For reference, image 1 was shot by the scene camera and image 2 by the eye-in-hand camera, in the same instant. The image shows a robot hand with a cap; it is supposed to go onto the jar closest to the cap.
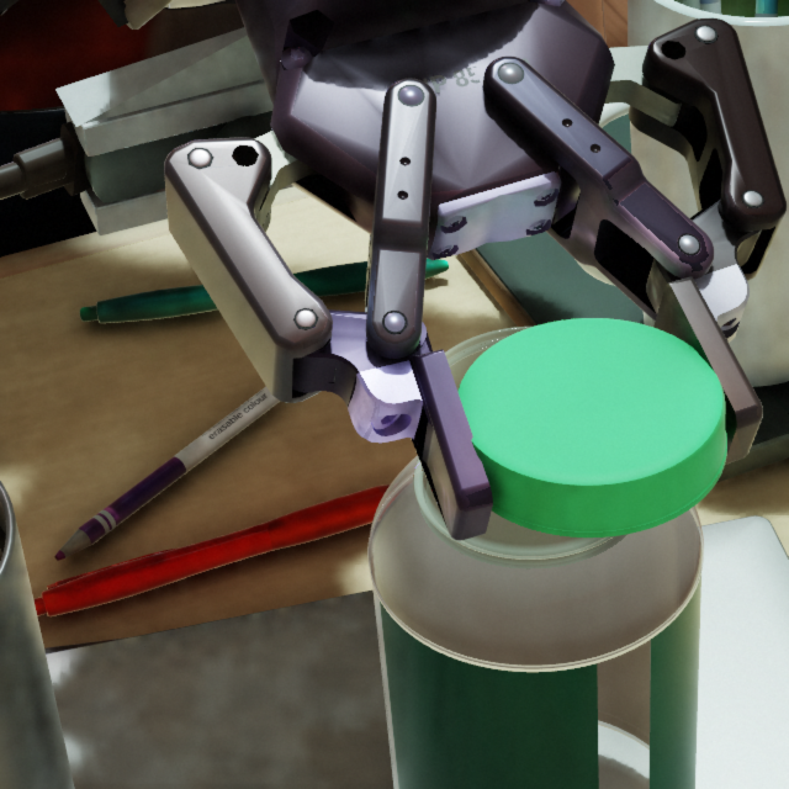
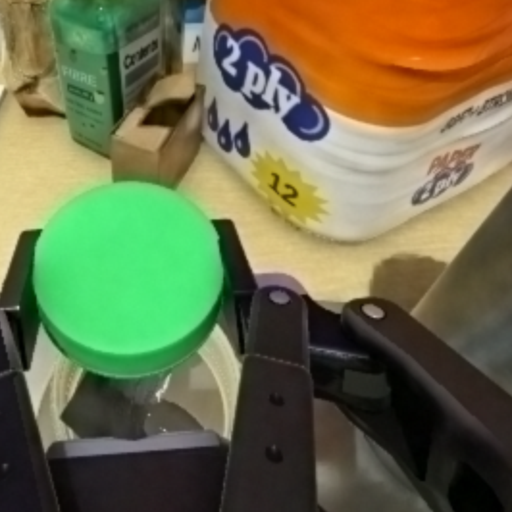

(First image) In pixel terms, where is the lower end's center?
[590, 445]
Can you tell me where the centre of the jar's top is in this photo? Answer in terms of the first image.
[529, 394]
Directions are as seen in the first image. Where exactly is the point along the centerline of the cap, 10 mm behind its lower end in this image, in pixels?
[589, 409]
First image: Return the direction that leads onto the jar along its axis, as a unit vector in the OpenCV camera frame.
[0.07, 0.77, 0.63]
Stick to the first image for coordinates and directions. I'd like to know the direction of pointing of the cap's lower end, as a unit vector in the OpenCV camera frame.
[0.07, 0.78, 0.63]
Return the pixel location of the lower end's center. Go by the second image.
[129, 275]
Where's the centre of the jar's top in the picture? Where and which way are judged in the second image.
[146, 374]
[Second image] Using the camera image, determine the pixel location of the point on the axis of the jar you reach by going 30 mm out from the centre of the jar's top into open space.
[145, 326]
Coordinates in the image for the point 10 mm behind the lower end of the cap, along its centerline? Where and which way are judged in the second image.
[128, 258]
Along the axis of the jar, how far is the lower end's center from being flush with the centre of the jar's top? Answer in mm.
5 mm
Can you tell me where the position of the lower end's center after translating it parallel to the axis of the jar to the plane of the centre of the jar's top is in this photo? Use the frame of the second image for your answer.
[129, 284]
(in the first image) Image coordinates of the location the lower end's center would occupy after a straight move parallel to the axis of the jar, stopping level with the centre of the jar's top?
[590, 462]
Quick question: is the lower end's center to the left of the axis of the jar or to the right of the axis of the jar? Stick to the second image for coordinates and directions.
left
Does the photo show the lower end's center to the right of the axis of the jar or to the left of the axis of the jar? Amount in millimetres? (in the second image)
4 mm left
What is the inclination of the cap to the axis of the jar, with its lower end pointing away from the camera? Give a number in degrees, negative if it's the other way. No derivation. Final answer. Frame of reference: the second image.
0
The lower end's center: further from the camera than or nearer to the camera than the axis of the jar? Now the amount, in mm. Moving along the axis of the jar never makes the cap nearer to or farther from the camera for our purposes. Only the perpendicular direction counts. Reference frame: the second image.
27 mm further
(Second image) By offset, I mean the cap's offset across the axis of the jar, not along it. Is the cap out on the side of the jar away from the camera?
Yes
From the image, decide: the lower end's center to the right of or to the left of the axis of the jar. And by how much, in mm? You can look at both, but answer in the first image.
13 mm right
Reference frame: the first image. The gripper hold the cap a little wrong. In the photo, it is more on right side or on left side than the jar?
Right side
